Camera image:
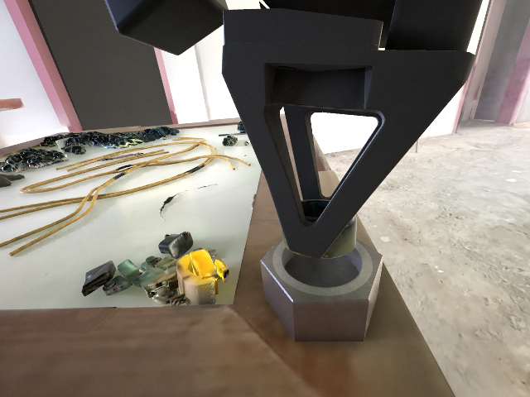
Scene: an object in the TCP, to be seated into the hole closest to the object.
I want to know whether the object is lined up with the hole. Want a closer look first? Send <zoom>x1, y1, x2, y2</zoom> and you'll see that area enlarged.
<zoom>210, 180, 380, 350</zoom>
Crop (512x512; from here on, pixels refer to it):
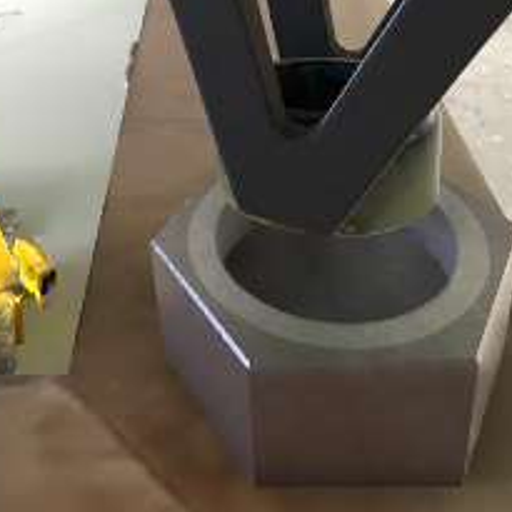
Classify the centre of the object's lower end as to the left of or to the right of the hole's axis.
Left
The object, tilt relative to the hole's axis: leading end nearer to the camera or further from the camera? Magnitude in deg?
11° nearer
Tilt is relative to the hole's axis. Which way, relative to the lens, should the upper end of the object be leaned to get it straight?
Toward the lens
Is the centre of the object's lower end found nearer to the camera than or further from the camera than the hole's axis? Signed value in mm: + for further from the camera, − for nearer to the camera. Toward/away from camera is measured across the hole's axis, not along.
6
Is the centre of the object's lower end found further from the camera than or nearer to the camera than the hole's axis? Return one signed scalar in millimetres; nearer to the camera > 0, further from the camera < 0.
-6
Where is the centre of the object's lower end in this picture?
[324, 186]
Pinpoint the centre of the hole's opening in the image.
[332, 232]
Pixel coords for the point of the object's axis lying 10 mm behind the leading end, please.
[325, 130]
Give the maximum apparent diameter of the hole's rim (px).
245
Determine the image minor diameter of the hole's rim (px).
158
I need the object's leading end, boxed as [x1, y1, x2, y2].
[218, 145, 438, 240]
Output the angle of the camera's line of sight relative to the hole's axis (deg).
50
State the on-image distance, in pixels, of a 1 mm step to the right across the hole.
6.4
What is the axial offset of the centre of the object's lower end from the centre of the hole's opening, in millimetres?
4
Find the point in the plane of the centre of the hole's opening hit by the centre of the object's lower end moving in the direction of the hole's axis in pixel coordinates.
[324, 207]
